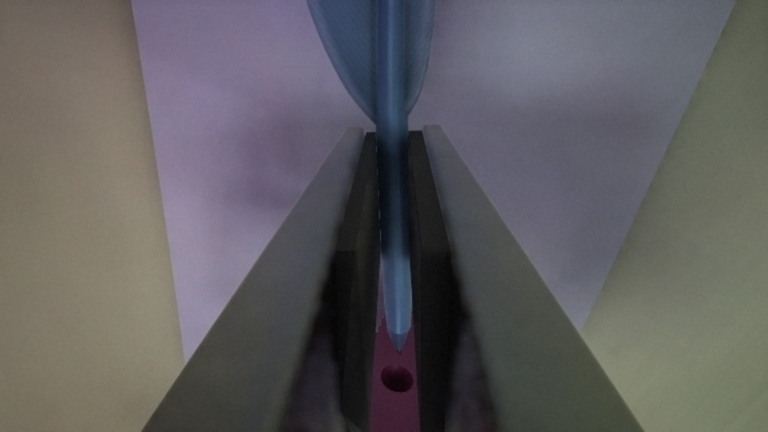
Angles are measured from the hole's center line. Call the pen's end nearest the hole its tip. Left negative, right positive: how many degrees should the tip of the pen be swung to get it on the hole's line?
-16°
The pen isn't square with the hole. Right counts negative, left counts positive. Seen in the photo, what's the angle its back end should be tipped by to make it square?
-16°
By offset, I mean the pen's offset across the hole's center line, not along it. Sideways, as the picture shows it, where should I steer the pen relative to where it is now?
Further right
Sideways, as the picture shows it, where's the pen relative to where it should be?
Too far left
